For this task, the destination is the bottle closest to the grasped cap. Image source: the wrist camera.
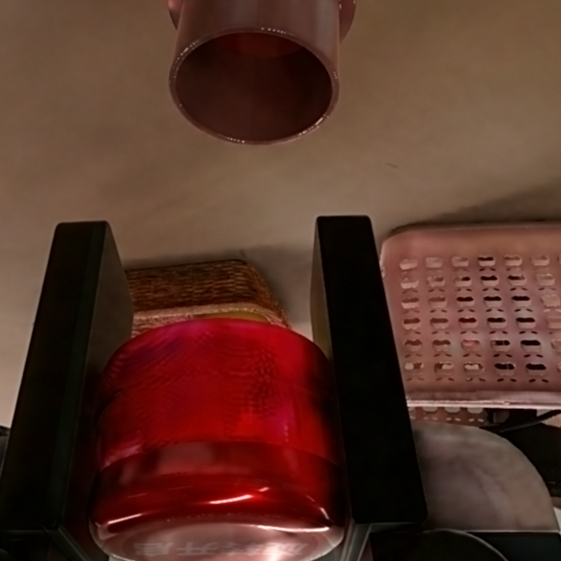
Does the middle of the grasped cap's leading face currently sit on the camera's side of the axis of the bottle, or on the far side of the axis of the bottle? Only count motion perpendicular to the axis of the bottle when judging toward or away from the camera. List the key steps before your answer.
Leading end at [218, 378], bottle at [252, 93]
Gap along the axis ≈ 36.7 mm
Pushed straight on, it lands at [241, 145]
Its miss has a component of 52.5 px away from the camera
Scale that way ≈ 4.49 px/mm
Offset = 52.5 / 4.49 = 11.7 mm
=> Far side

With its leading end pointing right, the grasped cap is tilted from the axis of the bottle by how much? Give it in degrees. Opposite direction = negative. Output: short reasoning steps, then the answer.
Leading end at [218, 378]
10 mm back along its center line: [219, 459]
If it were straight, that would be at [209, 463]
The difference has a component of 9.2 px right
At about 8.77 px/mm, that's 9.2 / 8.77 = 1.0 mm
Its rear end leans asin(1.0 / 10) = 6° that way, so its leading end points left
=> -6

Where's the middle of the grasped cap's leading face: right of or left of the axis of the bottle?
Left

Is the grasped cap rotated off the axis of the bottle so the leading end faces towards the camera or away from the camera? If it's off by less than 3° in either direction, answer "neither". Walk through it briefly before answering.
If it were straight, the grasped cap would be seen about 72° from end-on
It's seen about 63° from end-on
Its rear end leans 72 - 63 = 9° towards the camera, so its leading end points away from the camera
=> Away
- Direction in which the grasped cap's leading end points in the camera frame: [-0.02, -0.74, 0.67]
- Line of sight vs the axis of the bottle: 47°
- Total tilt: 12°
